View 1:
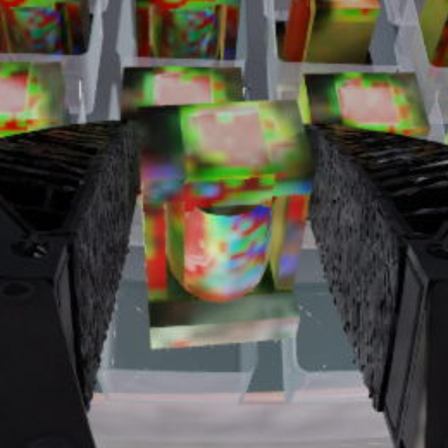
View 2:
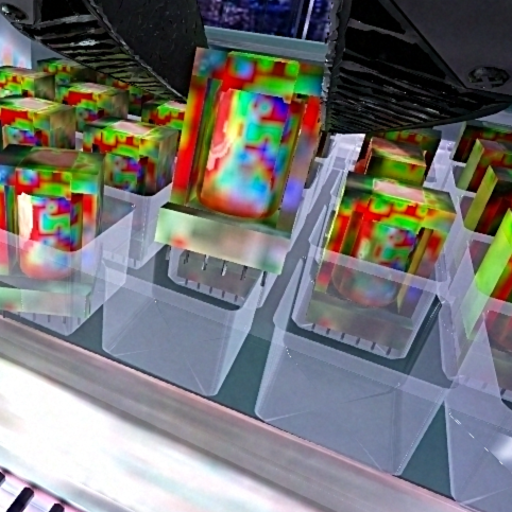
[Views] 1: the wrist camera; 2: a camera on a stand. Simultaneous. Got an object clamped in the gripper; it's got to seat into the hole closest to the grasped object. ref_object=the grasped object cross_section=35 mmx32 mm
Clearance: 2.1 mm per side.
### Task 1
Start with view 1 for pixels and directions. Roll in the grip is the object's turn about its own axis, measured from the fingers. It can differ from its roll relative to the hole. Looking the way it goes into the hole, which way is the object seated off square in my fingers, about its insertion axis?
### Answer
Counterclockwise
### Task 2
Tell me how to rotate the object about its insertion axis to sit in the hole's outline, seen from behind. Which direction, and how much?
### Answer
Clockwise, 6 degrees
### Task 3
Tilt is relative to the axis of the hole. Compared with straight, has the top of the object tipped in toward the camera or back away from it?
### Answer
It has tipped 9 degrees back away from the camera.
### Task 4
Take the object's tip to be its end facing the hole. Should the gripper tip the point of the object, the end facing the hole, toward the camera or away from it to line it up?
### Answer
Away from it
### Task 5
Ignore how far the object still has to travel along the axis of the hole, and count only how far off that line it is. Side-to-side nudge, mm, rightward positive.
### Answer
-9.5 mm
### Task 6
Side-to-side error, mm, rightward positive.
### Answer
9.5 mm
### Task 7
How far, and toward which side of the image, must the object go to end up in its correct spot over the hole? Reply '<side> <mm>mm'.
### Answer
left 9.5mm
